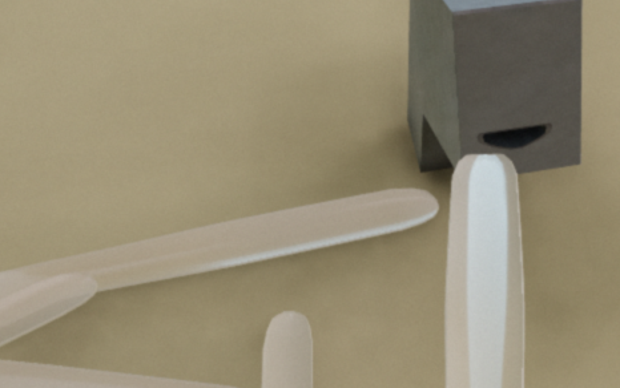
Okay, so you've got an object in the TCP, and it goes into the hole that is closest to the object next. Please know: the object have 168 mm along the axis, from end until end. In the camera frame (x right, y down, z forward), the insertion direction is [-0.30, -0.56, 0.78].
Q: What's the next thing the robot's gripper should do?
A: Swing the object's rear end 15° right, pivoting on its leading end. Move the object 9.0 mm right and 2.4 mm down in the image. Then guide it straight in.
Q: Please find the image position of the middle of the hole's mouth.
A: (515,138)
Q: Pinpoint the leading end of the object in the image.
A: (484,155)
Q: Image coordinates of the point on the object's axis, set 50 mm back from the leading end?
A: (487,306)
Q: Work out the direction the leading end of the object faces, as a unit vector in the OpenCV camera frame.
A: [-0.04, -0.60, 0.80]
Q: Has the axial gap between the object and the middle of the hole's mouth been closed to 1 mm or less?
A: no
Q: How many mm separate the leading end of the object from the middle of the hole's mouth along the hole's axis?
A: 10.3 mm
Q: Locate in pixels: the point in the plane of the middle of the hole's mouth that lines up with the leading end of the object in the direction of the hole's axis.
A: (470,132)
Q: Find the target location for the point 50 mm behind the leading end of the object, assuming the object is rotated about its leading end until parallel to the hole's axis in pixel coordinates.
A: (570,291)
